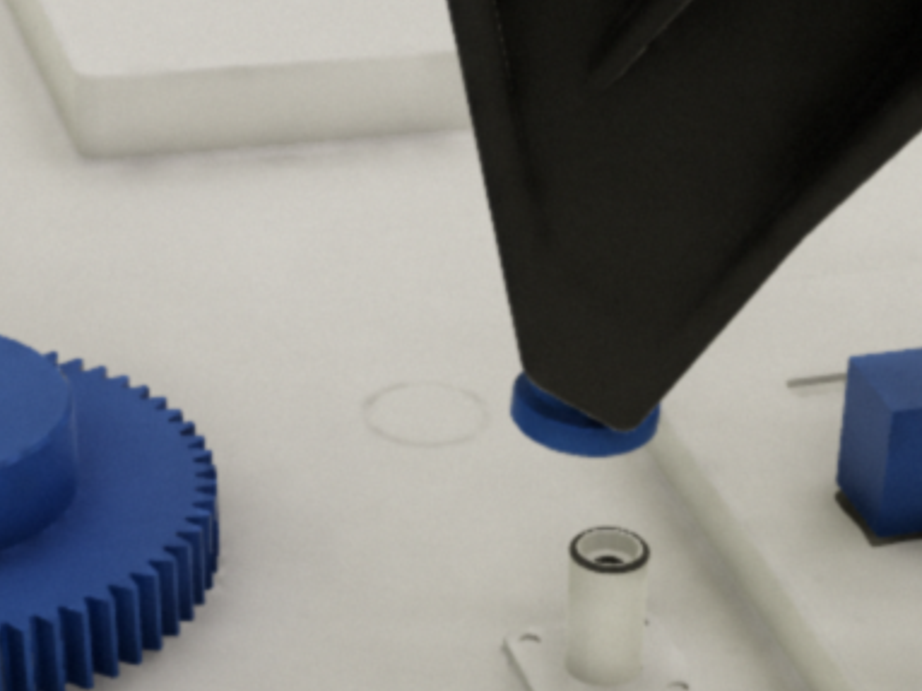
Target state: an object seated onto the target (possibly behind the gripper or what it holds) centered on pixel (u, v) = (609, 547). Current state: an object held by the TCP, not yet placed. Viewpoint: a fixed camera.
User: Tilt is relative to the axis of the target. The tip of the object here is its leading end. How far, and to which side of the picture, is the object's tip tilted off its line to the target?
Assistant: 3° to the left
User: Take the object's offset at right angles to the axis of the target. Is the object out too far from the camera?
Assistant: No
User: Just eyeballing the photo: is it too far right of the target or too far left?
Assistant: It's too far left.
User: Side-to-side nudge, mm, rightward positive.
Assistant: 3.3 mm
